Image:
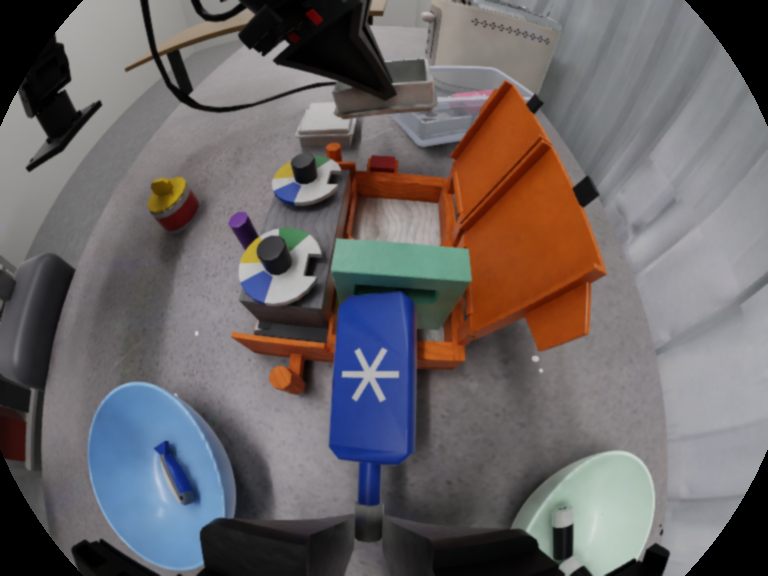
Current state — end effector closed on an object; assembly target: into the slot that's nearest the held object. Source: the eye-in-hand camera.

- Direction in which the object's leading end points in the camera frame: [0.03, -0.91, 0.42]
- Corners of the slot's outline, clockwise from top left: x=351, y=284, x=441, y=290, x=434, y=304, x=353, y=299
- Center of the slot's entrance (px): x=395, y=295
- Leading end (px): x=377, y=296
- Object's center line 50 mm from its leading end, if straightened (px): x=370, y=392

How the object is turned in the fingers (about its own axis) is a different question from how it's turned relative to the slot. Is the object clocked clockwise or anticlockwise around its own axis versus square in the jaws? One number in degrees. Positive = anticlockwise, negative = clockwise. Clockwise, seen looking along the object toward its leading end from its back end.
19
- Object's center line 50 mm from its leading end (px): x=373, y=392

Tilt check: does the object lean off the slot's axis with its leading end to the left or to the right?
Left
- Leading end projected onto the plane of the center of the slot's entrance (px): x=377, y=294
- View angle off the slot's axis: 65 degrees

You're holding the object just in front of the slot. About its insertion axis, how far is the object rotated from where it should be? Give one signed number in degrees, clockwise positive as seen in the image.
-19°

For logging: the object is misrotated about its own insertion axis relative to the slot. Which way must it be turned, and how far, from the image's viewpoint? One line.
clockwise 19 degrees
